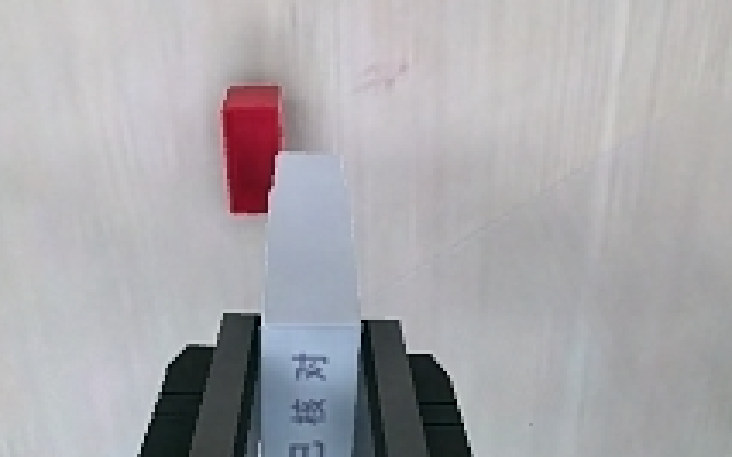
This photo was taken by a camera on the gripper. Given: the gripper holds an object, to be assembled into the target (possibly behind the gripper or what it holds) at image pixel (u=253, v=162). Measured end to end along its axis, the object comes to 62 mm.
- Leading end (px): [307, 219]
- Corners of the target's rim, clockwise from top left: [224, 110], [276, 108], [281, 211], [232, 212]
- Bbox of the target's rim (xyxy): [224, 108, 281, 212]
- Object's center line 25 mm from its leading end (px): [307, 279]
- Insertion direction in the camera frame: [-0.04, -0.38, 0.92]
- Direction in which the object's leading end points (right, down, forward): [-0.03, -0.39, 0.92]
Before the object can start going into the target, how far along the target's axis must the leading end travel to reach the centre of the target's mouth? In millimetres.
Unclear from this far: probably 45 to 67 mm. A closer look would help.
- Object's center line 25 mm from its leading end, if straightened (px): [309, 278]
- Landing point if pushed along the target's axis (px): [305, 137]
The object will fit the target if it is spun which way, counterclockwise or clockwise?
counterclockwise
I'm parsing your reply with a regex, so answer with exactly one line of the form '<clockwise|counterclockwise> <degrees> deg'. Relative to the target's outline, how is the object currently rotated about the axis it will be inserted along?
clockwise 3 deg
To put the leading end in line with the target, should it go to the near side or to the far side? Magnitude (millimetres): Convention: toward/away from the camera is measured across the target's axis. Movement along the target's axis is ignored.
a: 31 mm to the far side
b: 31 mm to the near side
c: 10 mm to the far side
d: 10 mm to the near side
c
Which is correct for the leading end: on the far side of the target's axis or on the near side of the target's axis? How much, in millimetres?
10 mm to the near side
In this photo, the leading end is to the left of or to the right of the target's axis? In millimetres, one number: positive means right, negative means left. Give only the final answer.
16
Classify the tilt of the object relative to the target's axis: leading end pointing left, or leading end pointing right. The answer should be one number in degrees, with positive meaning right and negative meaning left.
1
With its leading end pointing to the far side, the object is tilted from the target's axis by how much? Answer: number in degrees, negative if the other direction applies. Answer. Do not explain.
0
